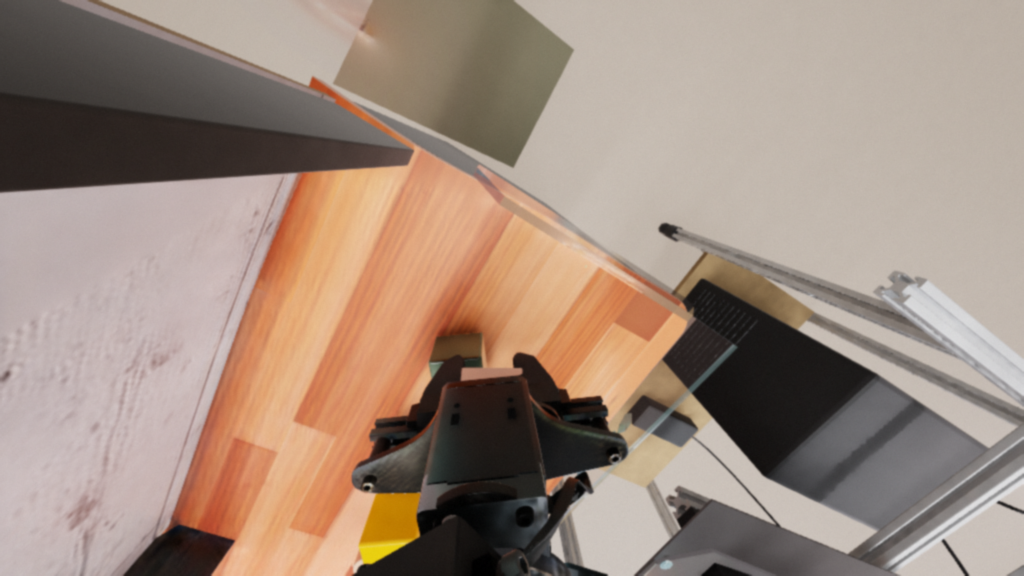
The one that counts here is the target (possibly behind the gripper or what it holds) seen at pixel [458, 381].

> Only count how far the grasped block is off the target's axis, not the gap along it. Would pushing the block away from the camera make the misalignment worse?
No

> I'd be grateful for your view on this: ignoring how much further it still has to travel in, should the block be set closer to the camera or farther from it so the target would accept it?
farther

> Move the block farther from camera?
Yes

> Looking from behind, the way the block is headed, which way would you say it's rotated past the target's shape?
Clockwise.

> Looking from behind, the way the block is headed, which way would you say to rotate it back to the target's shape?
Counterclockwise.

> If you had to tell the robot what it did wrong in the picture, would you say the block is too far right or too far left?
I'd say it's too far right.
